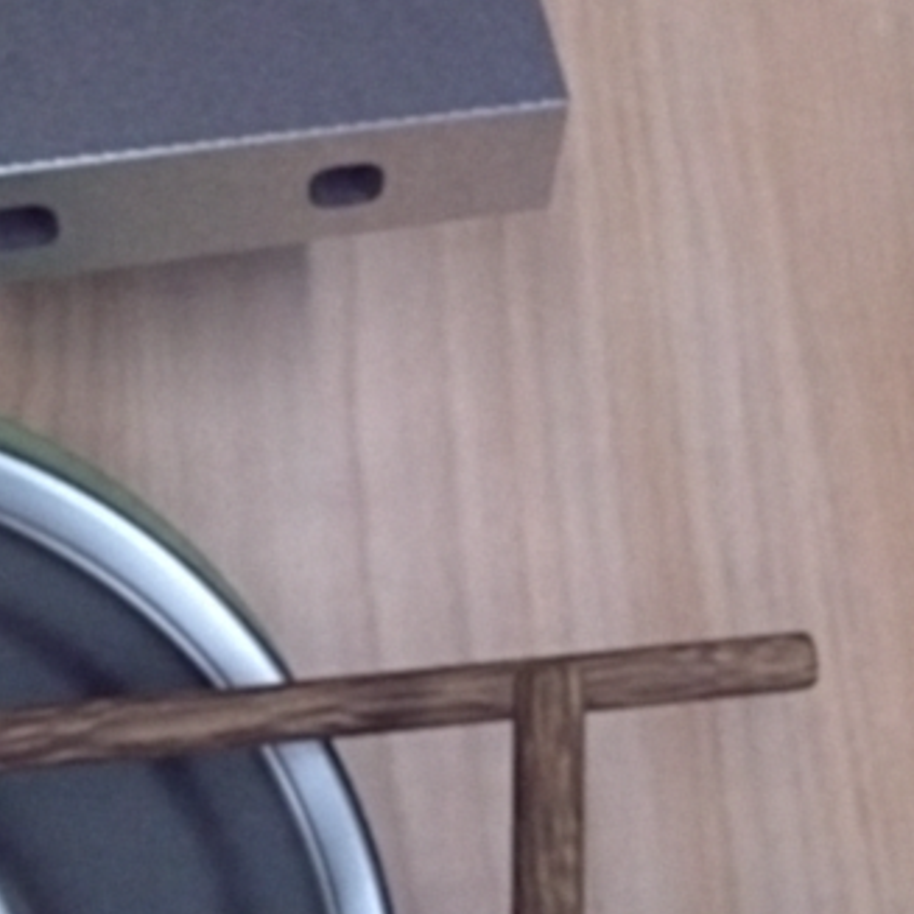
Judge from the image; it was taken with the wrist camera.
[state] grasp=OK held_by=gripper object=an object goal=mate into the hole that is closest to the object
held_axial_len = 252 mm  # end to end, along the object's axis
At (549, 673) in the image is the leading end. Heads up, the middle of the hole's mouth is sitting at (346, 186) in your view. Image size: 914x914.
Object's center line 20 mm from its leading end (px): (547, 868)
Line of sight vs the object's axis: 72°
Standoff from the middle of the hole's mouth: 68.9 mm
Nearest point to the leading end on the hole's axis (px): (465, 721)
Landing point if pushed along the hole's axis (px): (415, 128)

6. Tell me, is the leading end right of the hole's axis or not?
Yes

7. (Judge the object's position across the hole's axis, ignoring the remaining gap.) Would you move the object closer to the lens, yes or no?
No

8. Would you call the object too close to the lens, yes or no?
Yes

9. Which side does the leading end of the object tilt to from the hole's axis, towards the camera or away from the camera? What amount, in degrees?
Away, 1°

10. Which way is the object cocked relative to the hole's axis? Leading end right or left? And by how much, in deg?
Right, 14°
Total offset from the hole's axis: 13.1 mm
